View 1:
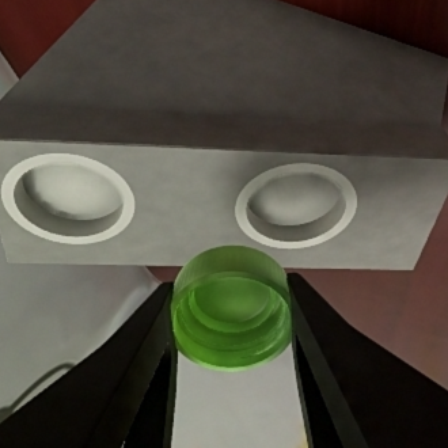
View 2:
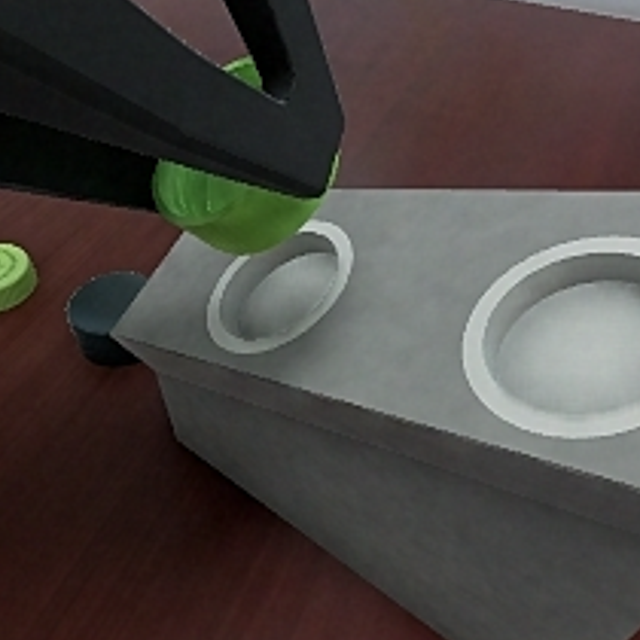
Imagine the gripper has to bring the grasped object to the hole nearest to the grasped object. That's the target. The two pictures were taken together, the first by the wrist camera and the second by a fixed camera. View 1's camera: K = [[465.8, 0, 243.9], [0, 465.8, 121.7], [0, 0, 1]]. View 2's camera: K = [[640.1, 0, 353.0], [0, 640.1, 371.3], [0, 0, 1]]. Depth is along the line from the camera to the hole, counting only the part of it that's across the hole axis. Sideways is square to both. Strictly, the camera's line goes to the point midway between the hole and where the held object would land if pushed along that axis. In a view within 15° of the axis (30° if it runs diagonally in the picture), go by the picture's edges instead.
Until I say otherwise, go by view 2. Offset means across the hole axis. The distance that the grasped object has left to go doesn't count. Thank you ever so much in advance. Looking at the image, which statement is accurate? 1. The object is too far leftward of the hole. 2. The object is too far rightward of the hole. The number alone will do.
2
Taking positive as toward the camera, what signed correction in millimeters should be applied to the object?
-18 mm
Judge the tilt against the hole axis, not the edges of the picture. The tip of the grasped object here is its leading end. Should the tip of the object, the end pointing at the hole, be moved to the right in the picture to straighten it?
No
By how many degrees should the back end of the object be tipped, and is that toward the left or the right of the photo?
12°, toward the right.
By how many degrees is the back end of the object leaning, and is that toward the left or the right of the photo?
12°, toward the left.
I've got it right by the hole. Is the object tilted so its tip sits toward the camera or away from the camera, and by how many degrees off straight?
Tip away from the camera, 9°
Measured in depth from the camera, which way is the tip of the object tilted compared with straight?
Away from the camera
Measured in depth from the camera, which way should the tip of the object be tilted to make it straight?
Toward the camera
